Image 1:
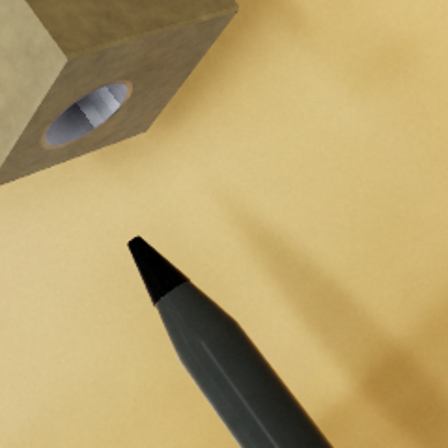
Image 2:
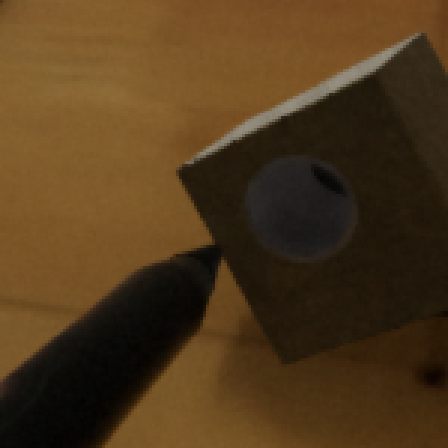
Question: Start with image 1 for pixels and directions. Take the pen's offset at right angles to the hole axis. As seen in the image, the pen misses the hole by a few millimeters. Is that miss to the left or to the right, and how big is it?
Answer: To the left, 5.1 mm
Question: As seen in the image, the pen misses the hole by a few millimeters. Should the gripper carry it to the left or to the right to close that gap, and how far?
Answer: To the right, 5.1 mm
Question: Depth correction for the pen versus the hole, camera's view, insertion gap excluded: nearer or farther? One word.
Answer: nearer
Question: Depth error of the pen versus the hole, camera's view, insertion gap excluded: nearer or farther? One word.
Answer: farther
